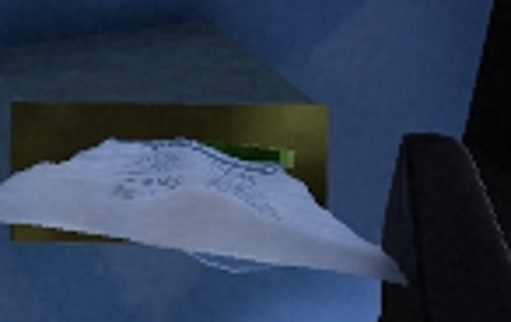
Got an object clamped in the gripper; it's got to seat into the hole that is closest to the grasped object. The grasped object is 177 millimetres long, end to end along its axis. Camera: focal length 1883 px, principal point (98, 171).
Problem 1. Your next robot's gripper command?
It's lined up and straight, so guide it straight in.
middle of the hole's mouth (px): (198, 152)
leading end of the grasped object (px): (196, 153)
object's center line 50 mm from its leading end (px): (195, 165)
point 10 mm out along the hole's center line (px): (199, 153)
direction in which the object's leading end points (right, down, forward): [0.06, -0.04, 1.00]
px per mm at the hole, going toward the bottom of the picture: 6.3
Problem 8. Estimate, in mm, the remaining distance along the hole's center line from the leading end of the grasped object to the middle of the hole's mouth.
Unclear when looking along the axis: probably 3 to 34 mm. A side view would settle it.
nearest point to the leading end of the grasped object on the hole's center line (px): (200, 156)
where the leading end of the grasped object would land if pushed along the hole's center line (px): (194, 149)
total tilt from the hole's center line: 1 degree
